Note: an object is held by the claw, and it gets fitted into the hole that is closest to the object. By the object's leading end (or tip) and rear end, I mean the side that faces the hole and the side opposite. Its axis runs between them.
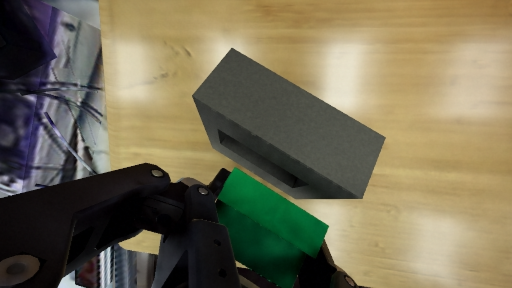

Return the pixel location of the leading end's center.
[275, 196]
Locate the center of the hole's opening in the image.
[259, 161]
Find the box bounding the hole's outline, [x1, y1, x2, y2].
[217, 128, 309, 188]
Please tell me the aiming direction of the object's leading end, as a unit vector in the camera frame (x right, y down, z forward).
[0.50, -0.81, 0.30]
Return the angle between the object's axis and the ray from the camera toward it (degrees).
83
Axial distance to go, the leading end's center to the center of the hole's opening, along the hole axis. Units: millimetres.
16.0 mm
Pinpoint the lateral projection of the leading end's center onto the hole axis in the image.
[247, 181]
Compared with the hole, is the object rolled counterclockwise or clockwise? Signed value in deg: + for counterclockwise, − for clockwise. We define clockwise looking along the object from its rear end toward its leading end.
-5
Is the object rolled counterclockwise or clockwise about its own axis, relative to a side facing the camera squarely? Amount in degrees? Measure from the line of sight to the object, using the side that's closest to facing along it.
15° clockwise
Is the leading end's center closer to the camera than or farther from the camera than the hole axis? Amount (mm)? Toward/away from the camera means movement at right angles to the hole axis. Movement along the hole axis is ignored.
Can't tell exactly from this view: probably between 17.0 mm closer and 4.0 mm closer. I'd look again from closer, or from another side.
